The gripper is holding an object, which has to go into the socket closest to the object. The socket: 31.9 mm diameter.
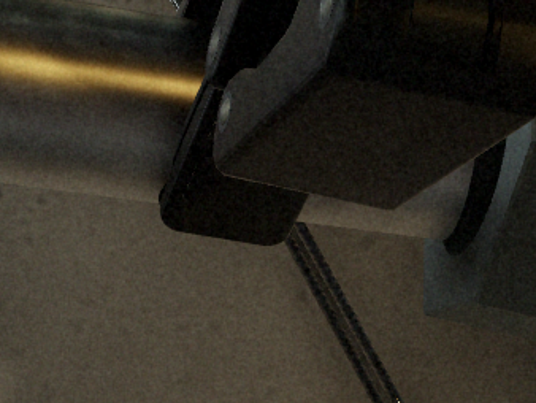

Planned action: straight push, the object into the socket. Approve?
Not yet. Tilt the object's tail end 6 degrees toward the top of the picture, pivoting on its leading end. Move the object 2 mm toward the bottom of the picture and 1 mm nearer to the camera. Then guide it straight in.
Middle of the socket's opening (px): (473, 166)
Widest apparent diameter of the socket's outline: 184 px
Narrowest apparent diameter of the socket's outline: 51 px
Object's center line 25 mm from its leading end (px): (312, 131)
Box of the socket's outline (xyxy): [441, 76, 508, 255]
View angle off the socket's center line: 74 degrees
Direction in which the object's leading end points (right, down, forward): [0.95, 0.10, 0.28]
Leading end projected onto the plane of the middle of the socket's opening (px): (474, 157)
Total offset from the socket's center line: 2 mm
